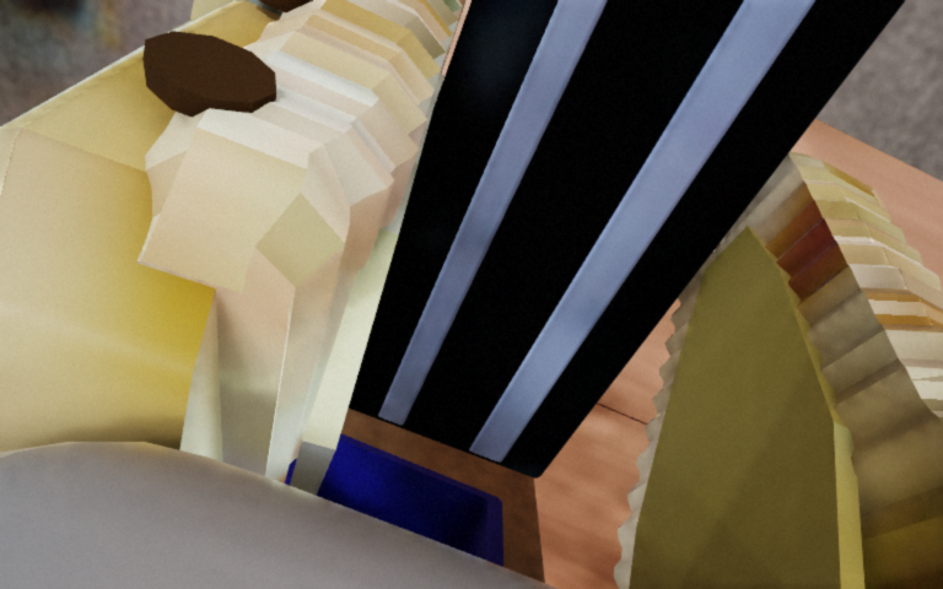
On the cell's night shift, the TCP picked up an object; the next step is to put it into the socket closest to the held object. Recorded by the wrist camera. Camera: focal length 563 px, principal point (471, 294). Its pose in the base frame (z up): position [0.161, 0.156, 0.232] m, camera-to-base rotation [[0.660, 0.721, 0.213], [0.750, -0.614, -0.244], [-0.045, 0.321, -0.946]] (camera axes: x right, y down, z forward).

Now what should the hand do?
Tilt the object's back end 16 degrees away from the camera, pivoting on its leading end. Shift the object 2 mm towards the camera. Then guide it straight in.
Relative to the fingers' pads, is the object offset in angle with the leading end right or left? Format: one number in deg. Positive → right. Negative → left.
0
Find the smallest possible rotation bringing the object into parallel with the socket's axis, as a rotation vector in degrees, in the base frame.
[-14, -6, -1]
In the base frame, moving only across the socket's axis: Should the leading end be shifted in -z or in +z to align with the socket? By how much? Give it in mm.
2 mm +z
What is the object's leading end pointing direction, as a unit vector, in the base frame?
[0.42, -0.87, -0.27]
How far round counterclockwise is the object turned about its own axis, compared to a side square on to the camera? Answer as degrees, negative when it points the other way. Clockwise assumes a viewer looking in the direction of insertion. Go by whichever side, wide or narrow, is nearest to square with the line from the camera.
10
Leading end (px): (446, 401)
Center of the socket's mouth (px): (396, 499)
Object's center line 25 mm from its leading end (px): (481, 334)
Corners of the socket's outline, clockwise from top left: (319, 431), (487, 499), (485, 578), (282, 499)
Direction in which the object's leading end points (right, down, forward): [-0.36, 0.75, 0.56]
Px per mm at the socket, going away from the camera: 2.4
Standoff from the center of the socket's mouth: 33 mm
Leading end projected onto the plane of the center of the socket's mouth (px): (399, 495)
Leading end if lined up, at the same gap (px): (444, 404)
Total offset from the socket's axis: 2 mm
